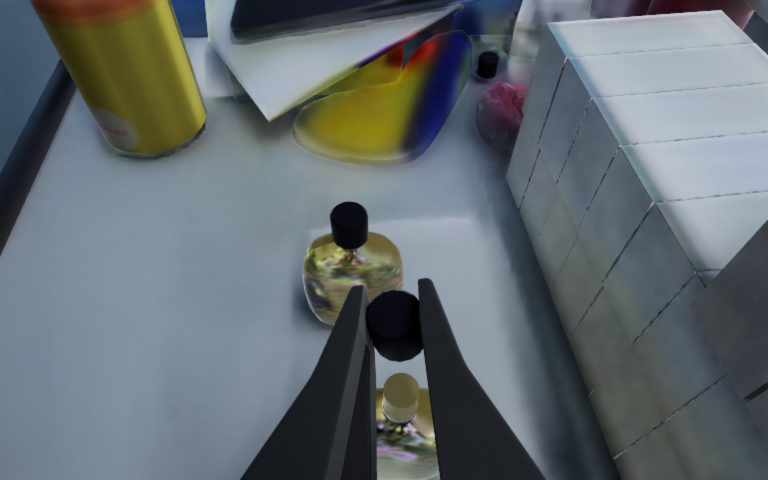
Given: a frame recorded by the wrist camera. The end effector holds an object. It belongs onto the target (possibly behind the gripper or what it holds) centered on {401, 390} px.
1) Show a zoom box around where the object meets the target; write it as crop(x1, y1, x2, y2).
crop(330, 250, 490, 410)
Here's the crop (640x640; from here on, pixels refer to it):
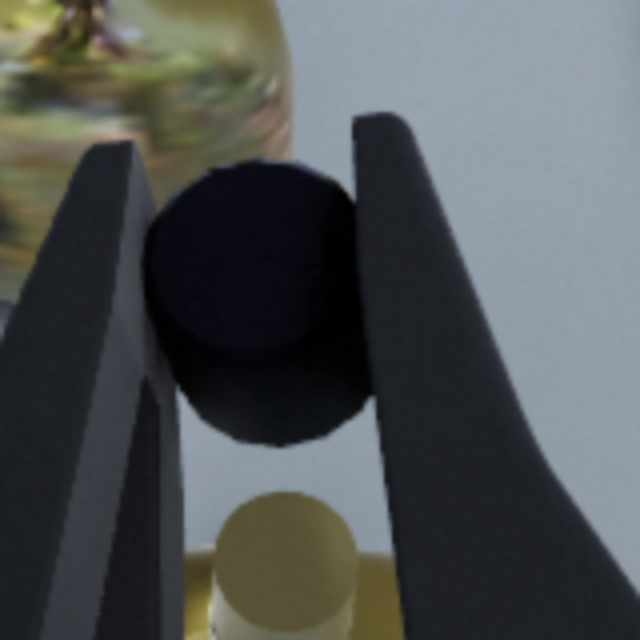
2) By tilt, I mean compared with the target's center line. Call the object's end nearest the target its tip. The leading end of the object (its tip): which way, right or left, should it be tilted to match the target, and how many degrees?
Left, 8°
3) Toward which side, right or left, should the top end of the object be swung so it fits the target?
right
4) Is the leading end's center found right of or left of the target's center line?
left
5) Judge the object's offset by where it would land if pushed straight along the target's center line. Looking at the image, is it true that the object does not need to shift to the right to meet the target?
No
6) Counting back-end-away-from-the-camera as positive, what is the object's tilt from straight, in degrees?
-3 degrees
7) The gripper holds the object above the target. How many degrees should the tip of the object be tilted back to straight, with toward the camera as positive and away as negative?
+3°
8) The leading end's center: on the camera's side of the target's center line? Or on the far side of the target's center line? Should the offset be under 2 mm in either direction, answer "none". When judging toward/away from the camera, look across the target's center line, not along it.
far side
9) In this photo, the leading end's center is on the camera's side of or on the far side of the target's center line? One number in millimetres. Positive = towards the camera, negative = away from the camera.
-3.4
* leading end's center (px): (280, 345)
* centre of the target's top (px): (285, 560)
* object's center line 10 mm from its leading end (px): (261, 280)
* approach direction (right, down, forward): [0.00, 0.61, 0.79]
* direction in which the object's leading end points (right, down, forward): [0.15, 0.57, 0.81]
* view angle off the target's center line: 22°
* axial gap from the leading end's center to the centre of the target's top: 29.5 mm
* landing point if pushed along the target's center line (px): (271, 517)
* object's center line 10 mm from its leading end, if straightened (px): (284, 273)
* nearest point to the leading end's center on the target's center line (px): (297, 392)
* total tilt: 9°
